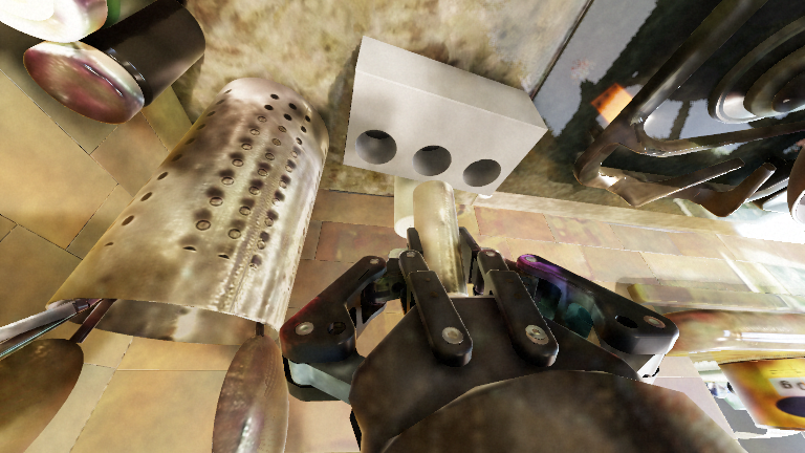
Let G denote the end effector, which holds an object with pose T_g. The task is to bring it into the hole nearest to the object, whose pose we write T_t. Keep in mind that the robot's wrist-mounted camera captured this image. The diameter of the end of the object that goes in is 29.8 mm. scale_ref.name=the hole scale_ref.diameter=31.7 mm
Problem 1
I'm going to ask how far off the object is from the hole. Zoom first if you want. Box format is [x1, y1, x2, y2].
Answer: [330, 100, 530, 300]
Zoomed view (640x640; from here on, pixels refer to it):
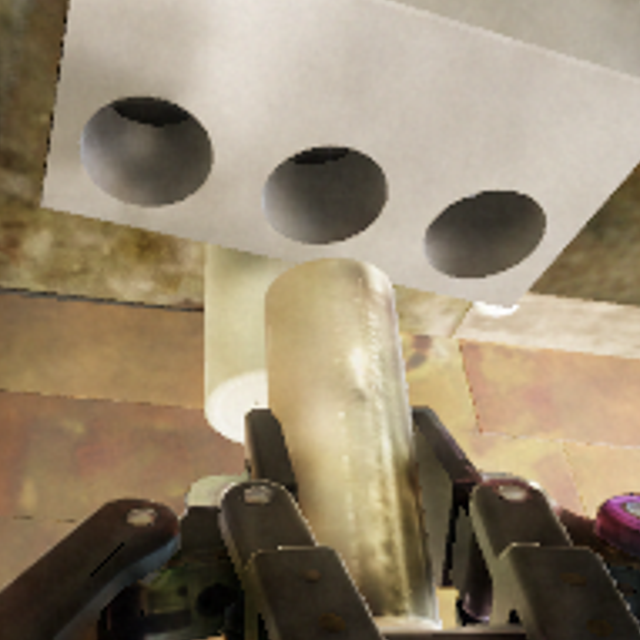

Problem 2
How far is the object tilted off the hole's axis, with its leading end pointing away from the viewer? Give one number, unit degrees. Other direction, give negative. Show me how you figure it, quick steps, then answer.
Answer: Leading end at (327, 298)
50 mm back along its center line: (346, 496)
If it were straight, that would be at (346, 487)
The difference has a component of 9.3 px away from the viewer
At about 2.44 px/mm, that's 9.3 / 2.44 = 3.8 mm
Its rear end leans asin(3.8 / 50) = 4° that way, so its leading end points toward the viewer
Final answer: -4

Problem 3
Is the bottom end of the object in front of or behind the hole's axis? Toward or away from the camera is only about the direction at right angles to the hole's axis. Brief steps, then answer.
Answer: Leading end at (327, 298), hole at (324, 198)
Gap along the axis ≈ 31.7 mm
Pushed straight in, it lands at (318, 206)
Its miss has a component of 6.7 px away from the viewer
Scale that way ≈ 3.06 px/mm
Offset = 6.7 / 3.06 = 2.2 mm
Final answer: behind

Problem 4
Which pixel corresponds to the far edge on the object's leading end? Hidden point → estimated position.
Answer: (331, 335)

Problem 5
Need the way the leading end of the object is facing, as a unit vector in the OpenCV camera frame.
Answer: [-0.01, -0.86, 0.51]
